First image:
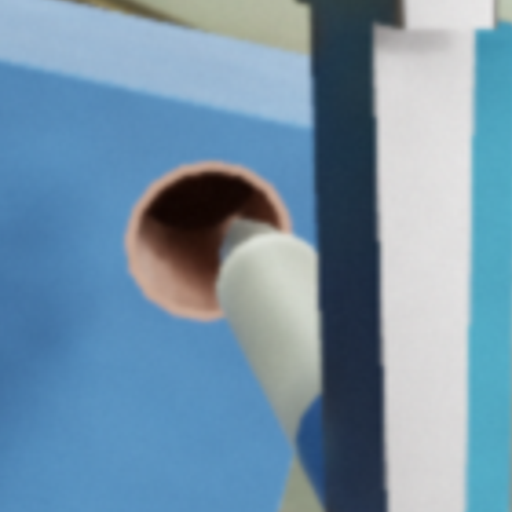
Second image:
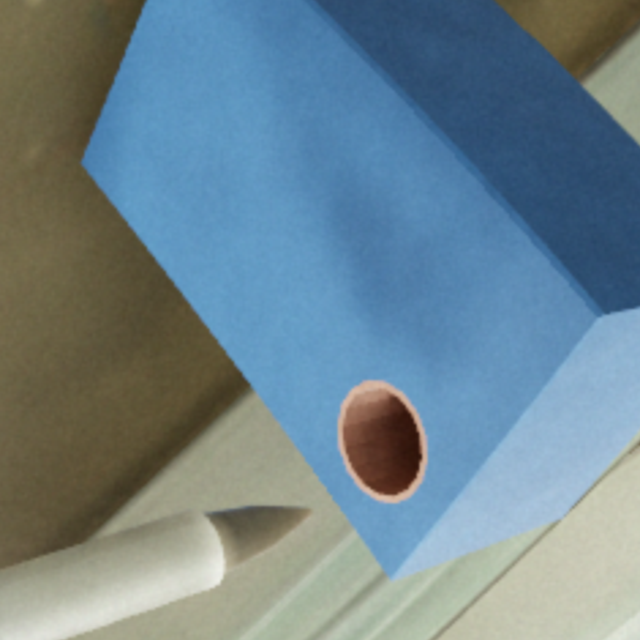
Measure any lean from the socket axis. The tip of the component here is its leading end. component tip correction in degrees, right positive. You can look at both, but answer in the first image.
5
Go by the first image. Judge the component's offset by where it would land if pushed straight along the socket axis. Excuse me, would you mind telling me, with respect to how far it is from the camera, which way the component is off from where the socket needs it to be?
Too near the camera
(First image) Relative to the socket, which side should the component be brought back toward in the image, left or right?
Left
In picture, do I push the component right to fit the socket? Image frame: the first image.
No
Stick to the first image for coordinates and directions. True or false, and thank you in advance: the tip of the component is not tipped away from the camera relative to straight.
True
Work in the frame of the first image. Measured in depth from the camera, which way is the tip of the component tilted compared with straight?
Toward the camera
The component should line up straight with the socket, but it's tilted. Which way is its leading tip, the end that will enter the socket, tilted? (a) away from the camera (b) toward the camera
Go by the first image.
b
